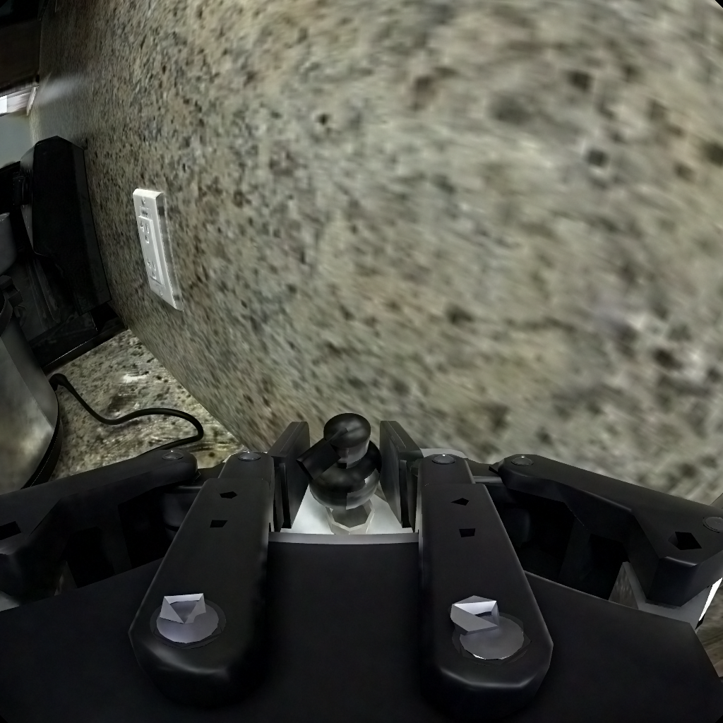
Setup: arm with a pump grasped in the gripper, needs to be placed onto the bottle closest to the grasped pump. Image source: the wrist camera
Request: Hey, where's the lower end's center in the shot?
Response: (343, 481)
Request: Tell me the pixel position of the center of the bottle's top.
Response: (350, 509)
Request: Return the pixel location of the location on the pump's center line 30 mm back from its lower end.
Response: (347, 429)
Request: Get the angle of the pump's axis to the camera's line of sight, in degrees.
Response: 31 degrees
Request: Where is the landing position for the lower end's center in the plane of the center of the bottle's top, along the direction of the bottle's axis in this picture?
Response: (341, 504)
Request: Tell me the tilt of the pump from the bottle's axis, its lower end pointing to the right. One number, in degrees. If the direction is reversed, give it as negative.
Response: 1
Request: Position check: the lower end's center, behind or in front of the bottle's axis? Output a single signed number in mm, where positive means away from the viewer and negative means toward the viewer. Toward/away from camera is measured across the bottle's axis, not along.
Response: 1.6
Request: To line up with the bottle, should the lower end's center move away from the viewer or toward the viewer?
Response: Toward
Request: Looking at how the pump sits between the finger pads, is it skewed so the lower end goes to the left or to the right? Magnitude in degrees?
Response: Left, 2 degrees
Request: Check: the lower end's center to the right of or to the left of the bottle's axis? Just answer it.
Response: Left
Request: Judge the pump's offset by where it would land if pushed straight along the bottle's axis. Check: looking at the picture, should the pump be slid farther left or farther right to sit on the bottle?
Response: Farther right
